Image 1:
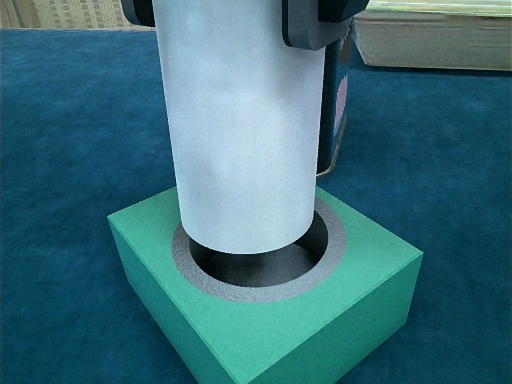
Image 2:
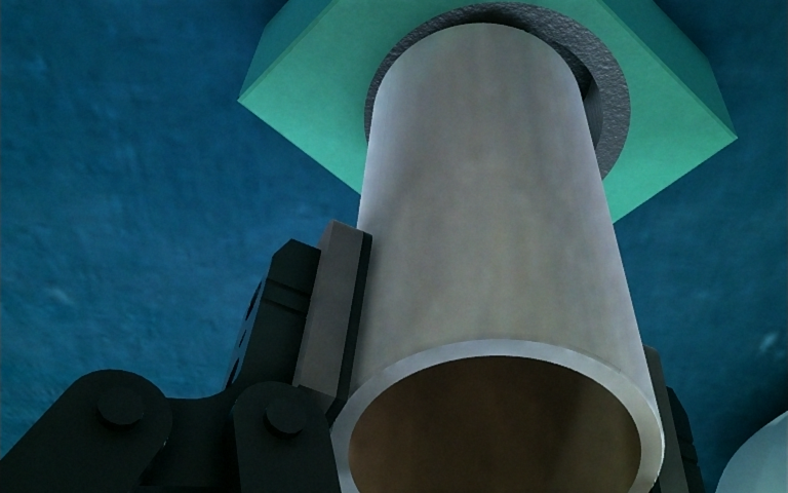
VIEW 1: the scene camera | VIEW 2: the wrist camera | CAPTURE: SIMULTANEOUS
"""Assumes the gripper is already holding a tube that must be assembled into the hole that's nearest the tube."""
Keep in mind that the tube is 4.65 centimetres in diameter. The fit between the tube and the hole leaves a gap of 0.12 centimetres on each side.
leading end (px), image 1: (247, 211)
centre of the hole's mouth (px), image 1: (258, 234)
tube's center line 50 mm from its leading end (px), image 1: (243, 70)
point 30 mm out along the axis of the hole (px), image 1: (254, 162)
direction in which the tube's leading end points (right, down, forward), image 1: [0.01, 0.84, 0.54]
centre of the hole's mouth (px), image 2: (495, 124)
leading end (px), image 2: (476, 122)
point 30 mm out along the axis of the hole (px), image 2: (496, 204)
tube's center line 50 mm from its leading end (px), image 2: (483, 258)
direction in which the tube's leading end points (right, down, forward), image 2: [0.05, -0.59, 0.80]
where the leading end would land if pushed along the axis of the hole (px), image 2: (476, 106)
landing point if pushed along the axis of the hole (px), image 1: (248, 224)

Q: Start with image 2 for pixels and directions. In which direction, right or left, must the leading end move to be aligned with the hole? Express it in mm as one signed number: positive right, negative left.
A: 4.2

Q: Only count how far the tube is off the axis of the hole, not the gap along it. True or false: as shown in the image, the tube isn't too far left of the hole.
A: False

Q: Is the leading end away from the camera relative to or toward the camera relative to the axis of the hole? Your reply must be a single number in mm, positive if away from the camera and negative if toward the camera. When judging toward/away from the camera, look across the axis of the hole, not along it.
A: -5.0

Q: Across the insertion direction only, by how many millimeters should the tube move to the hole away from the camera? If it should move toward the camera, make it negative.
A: +5.0 mm

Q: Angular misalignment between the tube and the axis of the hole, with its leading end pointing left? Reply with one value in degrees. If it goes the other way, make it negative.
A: 2

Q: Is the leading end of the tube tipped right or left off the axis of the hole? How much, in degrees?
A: left, 2°

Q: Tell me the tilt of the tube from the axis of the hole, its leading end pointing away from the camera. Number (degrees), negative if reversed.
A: 4

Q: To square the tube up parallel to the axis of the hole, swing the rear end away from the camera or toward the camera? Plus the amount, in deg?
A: away, 4°
